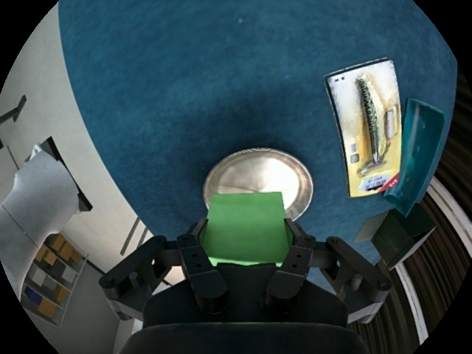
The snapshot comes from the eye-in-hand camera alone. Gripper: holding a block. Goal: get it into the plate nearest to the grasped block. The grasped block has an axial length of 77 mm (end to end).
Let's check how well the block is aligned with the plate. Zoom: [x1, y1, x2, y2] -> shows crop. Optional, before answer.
[130, 90, 370, 330]
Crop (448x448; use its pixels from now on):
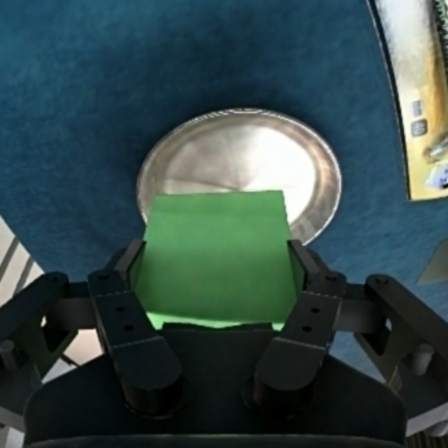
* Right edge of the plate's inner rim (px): x=335, y=195
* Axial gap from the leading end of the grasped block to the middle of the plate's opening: 26.8 mm

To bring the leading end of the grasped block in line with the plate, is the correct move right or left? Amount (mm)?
Right, 14.8 mm

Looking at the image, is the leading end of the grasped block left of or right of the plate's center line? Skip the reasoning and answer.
Left
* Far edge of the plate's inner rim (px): x=241, y=263
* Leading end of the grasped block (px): x=218, y=231
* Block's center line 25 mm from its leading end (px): x=219, y=263

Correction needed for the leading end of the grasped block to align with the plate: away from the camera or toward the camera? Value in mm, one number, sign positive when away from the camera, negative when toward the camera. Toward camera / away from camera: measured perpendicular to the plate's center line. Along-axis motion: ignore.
4.2

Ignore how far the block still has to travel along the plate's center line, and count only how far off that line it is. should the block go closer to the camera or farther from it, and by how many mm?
farther from the camera, 4.2 mm
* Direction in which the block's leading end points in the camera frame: [0.02, -0.54, 0.84]
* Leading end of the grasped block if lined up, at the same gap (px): x=243, y=234

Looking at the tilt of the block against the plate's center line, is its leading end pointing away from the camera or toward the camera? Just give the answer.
Away

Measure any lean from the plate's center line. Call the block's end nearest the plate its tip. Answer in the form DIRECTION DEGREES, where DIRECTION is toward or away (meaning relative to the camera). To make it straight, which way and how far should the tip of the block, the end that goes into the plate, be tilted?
toward 3
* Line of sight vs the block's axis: 45°
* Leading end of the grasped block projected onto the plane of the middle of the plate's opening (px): x=217, y=200
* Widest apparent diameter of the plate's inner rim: 196 px
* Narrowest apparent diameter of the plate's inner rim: 147 px
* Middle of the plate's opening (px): x=240, y=203
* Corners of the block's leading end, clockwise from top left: x=152, y=193, x=282, y=188, x=272, y=260, x=165, y=264
